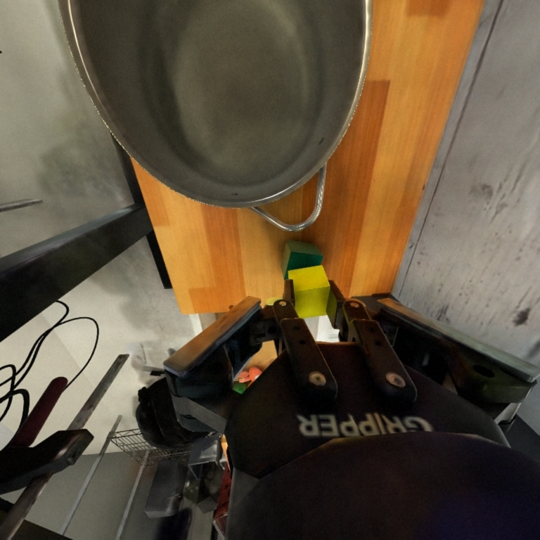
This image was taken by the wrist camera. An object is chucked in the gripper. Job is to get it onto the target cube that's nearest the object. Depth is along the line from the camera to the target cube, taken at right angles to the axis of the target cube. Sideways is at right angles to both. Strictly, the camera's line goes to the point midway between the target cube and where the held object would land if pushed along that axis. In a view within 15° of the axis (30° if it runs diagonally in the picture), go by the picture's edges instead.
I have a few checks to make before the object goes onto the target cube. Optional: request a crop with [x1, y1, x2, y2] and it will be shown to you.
[240, 220, 340, 320]
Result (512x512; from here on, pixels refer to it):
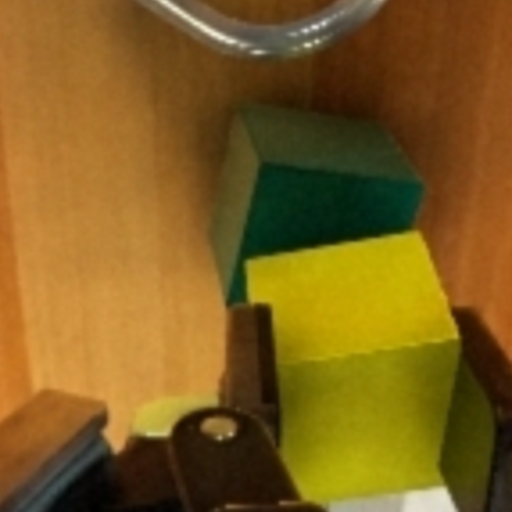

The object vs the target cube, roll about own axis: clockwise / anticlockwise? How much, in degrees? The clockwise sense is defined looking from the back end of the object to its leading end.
anticlockwise, 21.9°

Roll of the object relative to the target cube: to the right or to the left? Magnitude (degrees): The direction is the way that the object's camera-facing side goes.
left, 21.9°

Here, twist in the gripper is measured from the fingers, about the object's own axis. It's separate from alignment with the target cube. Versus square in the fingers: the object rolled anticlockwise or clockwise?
anticlockwise

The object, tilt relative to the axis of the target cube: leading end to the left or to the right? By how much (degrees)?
right, 6.0°

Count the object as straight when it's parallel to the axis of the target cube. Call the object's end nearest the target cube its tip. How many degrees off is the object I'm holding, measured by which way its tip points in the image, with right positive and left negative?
6.0°

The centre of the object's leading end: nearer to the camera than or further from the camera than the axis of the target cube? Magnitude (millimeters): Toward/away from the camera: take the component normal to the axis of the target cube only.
further, 8.5 mm

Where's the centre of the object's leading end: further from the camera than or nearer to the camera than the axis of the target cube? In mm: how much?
further, 8.5 mm

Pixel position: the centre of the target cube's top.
(323, 250)

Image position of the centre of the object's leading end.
(340, 313)

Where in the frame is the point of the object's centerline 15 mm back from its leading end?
(353, 368)

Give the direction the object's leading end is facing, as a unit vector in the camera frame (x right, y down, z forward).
[0.02, -0.54, 0.84]

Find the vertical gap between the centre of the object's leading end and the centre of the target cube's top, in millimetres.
7.6 mm

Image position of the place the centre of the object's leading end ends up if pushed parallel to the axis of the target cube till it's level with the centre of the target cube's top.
(331, 291)

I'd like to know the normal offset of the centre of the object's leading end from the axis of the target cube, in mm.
8.6 mm
